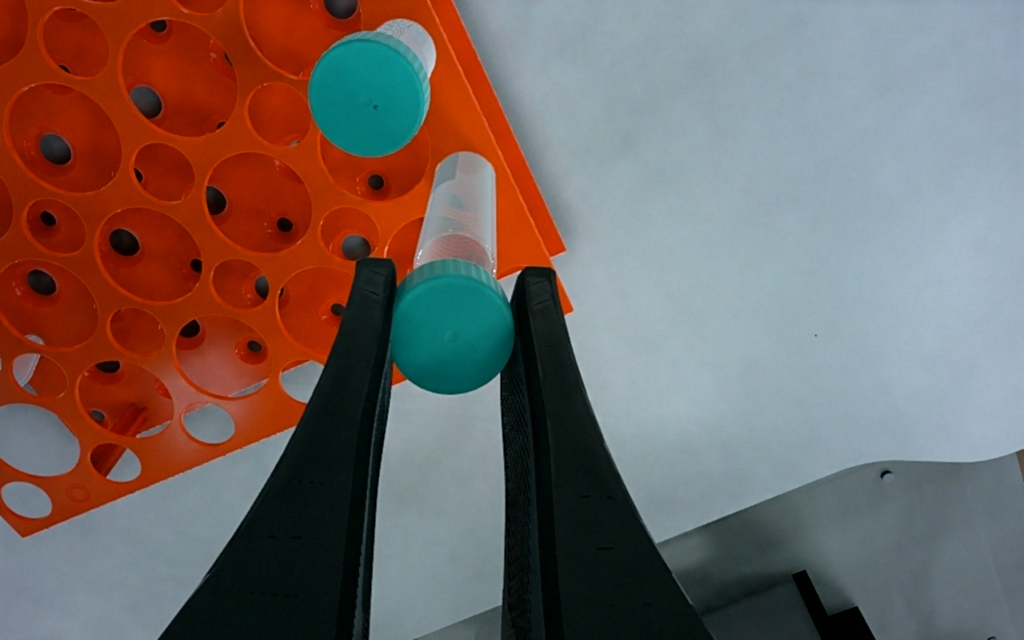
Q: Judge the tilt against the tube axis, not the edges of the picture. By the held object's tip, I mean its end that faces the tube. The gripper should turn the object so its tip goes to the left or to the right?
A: So the tip goes to the right.
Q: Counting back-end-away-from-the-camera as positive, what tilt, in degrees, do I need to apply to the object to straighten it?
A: 9 degrees
